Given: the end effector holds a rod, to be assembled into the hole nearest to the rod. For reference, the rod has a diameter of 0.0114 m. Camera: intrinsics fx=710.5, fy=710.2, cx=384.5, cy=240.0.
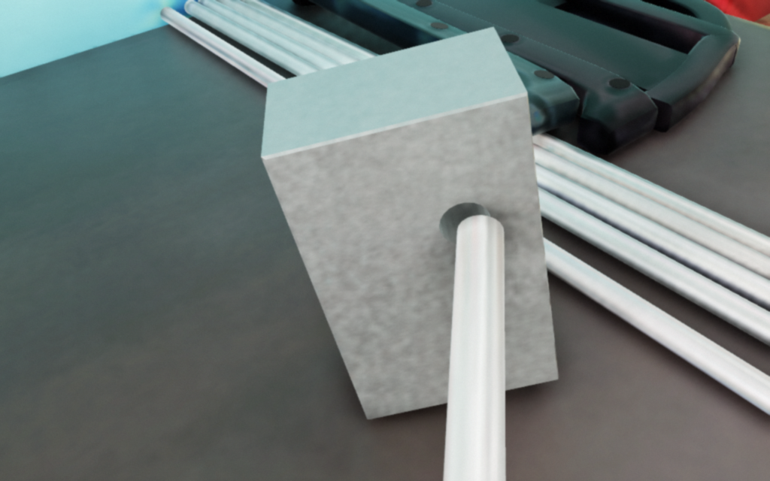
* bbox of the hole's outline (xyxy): [439, 202, 490, 243]
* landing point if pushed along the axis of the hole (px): (477, 222)
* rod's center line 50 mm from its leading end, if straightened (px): (529, 391)
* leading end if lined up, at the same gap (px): (467, 232)
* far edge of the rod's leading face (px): (485, 246)
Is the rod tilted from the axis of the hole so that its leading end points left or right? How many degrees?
right, 13 degrees
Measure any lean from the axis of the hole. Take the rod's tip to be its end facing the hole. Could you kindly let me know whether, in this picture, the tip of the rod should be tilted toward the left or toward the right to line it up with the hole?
The tip should be tilted toward the left.
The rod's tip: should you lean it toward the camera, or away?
away
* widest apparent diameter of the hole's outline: 53 px
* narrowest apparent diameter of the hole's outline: 40 px
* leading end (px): (480, 231)
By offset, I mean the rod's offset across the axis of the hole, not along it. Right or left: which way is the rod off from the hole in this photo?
It's off to the right.
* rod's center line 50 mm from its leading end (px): (475, 410)
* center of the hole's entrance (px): (465, 223)
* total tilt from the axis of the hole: 14 degrees
